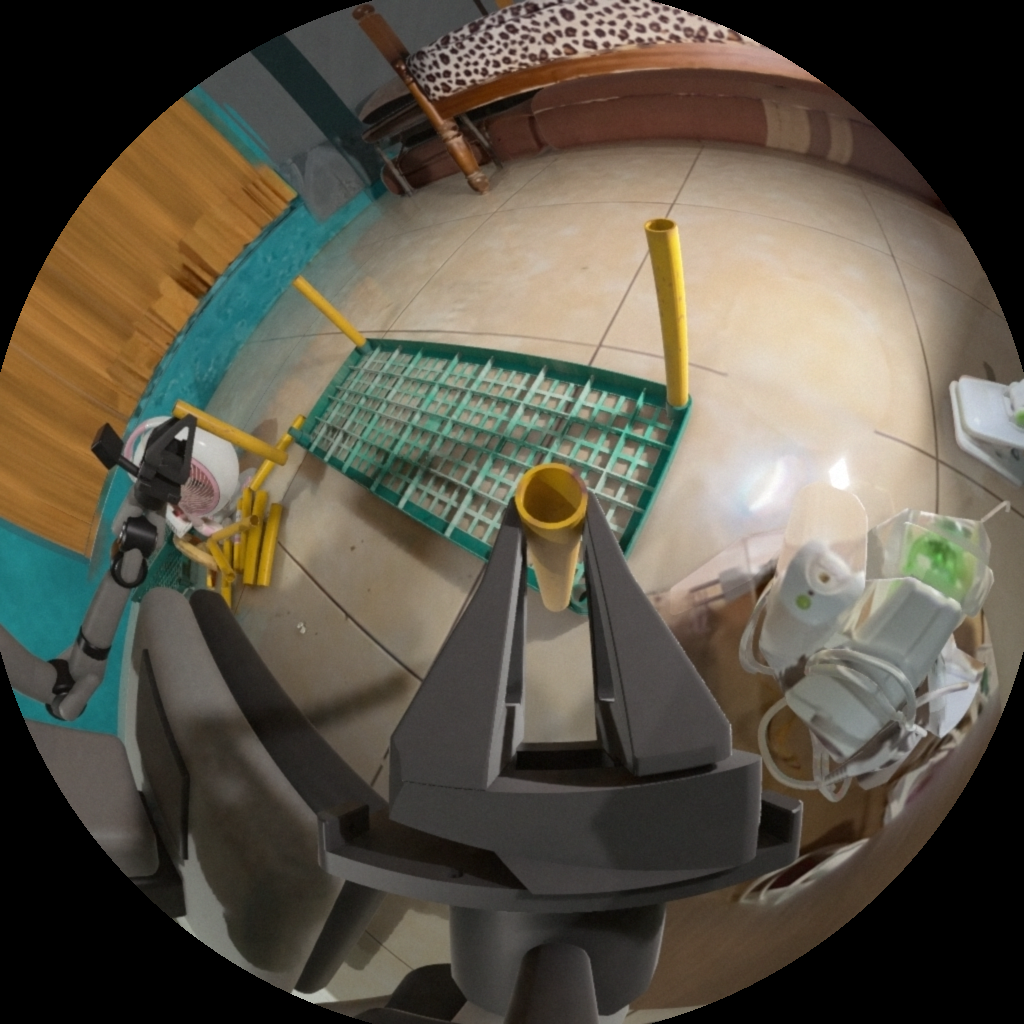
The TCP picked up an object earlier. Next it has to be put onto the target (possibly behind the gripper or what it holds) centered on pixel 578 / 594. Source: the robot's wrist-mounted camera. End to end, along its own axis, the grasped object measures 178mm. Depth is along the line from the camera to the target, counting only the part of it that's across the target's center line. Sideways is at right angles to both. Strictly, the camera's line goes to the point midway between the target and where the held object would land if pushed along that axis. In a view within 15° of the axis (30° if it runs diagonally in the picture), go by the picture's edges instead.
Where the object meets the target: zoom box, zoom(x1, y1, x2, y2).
zoom(480, 530, 610, 660)
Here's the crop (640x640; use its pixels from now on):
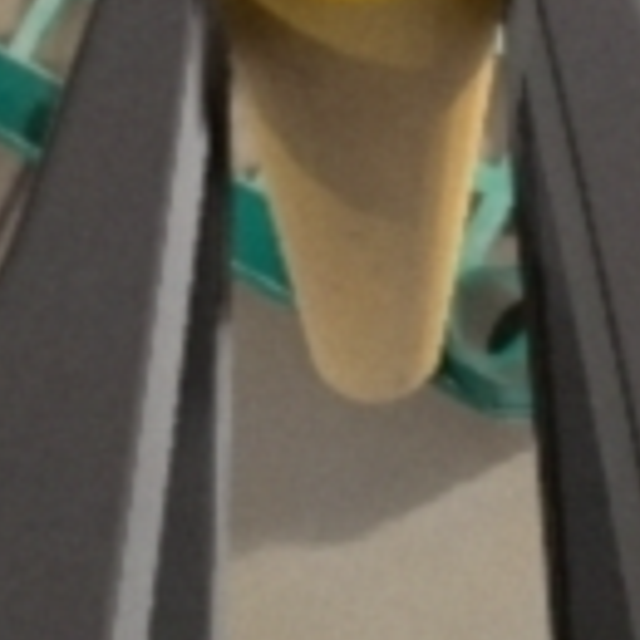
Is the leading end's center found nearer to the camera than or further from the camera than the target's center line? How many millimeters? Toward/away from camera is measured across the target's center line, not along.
12.5 mm further
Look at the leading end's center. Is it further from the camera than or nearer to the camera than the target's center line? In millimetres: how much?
12.5 mm further
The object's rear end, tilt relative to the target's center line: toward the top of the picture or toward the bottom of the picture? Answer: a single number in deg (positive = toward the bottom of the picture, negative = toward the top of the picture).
-9
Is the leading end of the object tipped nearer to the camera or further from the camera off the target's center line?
Further
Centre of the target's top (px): (486, 316)
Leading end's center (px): (375, 338)
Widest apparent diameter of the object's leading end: 132 px
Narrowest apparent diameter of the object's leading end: 128 px
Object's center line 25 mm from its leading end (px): (374, 309)
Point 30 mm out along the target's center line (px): (438, 287)
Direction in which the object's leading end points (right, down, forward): [0.12, 0.38, 0.92]
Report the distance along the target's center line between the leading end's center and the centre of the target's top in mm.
Unclear from nearly end-on: roughly 0 to 25 mm. A side view would settle it.
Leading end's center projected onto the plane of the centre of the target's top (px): (383, 341)
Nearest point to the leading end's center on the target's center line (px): (479, 312)
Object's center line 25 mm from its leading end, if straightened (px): (325, 316)
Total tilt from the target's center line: 16°
